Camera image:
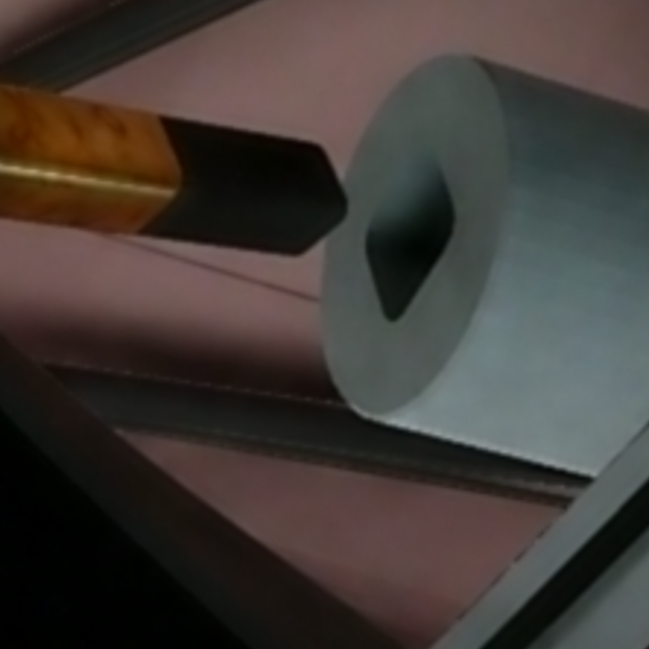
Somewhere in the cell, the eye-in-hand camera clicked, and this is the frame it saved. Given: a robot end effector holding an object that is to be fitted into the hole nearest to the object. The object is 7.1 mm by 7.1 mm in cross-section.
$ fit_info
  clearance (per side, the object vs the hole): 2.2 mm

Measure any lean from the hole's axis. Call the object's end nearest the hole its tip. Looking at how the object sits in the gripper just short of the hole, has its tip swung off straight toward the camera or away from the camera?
Its tip has swung 24° away from the camera.
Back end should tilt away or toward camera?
away
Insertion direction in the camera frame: [0.91, 0.29, 0.30]
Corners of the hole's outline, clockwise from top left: [427, 128], [461, 225], [389, 335], [360, 236]
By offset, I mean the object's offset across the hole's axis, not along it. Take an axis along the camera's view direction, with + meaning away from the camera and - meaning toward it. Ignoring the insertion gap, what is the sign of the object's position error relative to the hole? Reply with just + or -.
-
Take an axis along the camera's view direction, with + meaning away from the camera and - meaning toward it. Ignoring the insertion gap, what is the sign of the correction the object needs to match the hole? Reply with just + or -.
+
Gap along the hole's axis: 10 mm
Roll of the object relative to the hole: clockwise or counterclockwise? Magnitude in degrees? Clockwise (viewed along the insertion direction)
Clockwise, 10°
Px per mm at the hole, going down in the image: 13.1
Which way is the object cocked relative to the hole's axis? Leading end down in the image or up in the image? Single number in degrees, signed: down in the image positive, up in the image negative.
-5
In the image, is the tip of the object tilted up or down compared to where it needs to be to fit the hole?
up
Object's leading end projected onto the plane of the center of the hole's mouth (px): [427, 233]
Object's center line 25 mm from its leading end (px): [65, 161]
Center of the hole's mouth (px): [408, 231]
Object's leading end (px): [309, 200]
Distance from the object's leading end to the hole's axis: 3 mm
